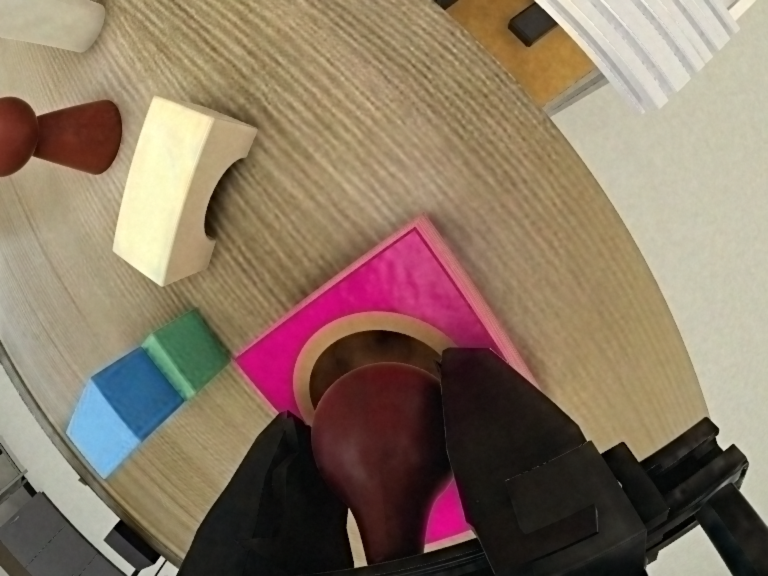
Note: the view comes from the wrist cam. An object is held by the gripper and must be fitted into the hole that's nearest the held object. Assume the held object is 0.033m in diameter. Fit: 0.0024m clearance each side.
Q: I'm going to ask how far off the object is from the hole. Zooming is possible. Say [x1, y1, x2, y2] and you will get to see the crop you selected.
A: [240, 246, 570, 576]
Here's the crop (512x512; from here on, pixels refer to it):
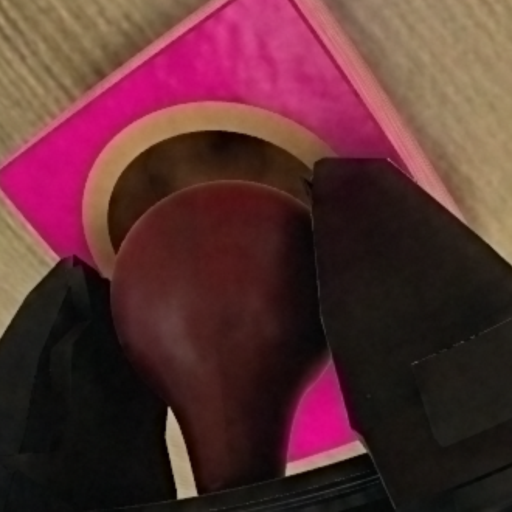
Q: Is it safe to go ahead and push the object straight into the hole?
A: Not yet. Tilt the object's rear end 12° left and 6° toward the camera, pivoting on its leading end. Then push it straight in.
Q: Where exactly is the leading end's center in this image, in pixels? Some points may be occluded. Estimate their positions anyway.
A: (227, 252)
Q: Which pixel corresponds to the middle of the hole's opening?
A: (221, 239)
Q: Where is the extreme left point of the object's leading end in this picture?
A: (130, 239)
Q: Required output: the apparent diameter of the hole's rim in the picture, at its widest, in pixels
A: 236 px
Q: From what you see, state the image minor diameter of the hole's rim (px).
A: 192 px
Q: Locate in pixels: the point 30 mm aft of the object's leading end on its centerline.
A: (236, 426)
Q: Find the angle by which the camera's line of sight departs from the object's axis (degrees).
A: 43°
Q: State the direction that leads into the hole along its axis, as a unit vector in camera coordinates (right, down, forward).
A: [0.15, -0.27, 0.95]
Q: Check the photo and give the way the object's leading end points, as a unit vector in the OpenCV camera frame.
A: [-0.03, -0.41, 0.91]
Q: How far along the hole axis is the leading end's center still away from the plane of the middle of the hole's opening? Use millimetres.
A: 4.2 mm
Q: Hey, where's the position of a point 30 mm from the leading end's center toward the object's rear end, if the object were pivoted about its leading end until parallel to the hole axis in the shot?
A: (188, 404)
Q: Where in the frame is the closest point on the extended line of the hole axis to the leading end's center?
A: (216, 254)
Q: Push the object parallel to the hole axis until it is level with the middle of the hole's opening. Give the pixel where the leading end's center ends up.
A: (231, 237)
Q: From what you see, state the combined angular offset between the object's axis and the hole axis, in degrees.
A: 13°
